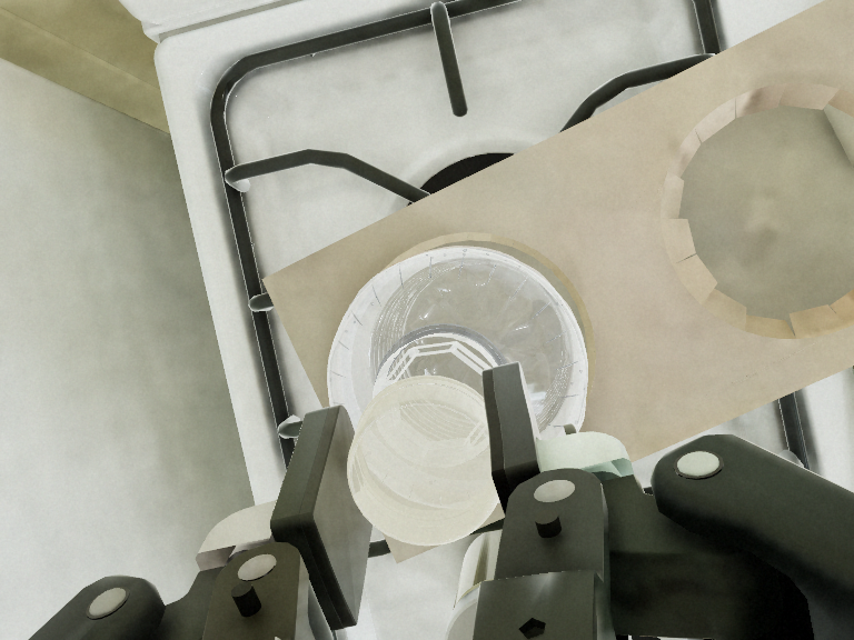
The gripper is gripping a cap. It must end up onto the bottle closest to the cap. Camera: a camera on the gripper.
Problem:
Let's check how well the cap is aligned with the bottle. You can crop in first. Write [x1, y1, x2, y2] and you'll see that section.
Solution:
[230, 270, 580, 620]
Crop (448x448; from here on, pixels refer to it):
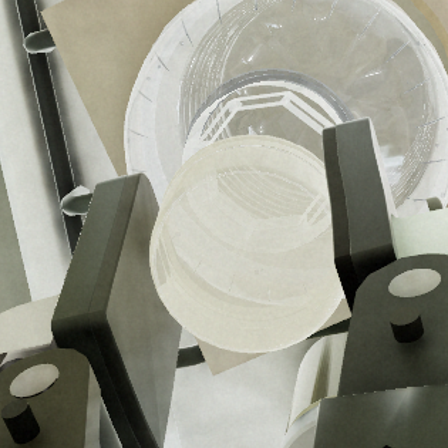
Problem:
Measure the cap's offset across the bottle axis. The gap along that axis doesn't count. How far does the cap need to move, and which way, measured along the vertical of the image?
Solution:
7.9 mm toward the top
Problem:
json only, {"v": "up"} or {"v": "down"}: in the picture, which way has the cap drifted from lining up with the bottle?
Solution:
{"v": "down"}
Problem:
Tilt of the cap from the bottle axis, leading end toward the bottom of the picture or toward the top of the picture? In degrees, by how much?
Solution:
up, 10°
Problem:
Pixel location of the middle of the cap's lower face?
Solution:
[254, 227]
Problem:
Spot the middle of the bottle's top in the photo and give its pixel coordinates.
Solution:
[265, 168]
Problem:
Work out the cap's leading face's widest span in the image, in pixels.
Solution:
193 px
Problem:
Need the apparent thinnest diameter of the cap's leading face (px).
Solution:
181 px
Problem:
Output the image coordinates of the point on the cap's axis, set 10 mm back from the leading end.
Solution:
[250, 253]
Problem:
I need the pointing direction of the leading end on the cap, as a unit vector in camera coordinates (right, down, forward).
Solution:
[0.06, -0.21, 0.98]
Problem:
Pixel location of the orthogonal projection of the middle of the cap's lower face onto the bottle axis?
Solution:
[262, 172]
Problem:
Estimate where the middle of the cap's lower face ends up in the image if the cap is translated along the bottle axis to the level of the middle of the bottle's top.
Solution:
[257, 222]
